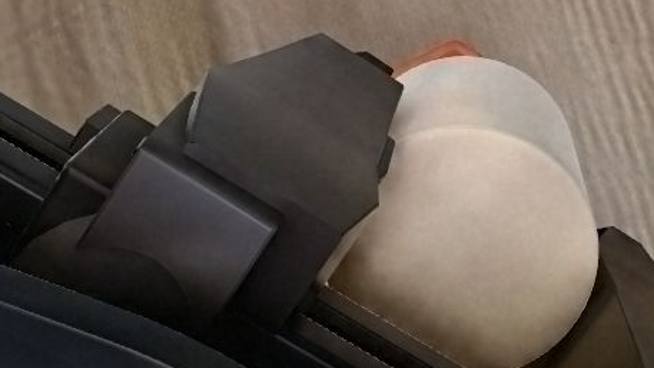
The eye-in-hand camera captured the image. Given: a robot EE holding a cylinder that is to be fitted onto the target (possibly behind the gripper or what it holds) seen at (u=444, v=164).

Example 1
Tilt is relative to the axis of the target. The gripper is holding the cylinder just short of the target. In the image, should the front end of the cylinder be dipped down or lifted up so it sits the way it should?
down

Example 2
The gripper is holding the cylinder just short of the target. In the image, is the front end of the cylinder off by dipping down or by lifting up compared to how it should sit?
up

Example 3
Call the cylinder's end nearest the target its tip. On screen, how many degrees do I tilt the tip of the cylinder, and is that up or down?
24.4°, down

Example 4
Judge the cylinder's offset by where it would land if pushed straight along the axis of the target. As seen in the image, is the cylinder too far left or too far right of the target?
Too far right

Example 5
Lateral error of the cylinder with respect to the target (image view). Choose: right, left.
Right

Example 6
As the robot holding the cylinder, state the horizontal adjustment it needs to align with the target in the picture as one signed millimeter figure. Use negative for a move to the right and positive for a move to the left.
+3.8 mm

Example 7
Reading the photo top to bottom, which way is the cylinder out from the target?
Toward the bottom

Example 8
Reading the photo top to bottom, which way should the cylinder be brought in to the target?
Toward the top

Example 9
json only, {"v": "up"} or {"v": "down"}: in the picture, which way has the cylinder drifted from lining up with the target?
{"v": "down"}
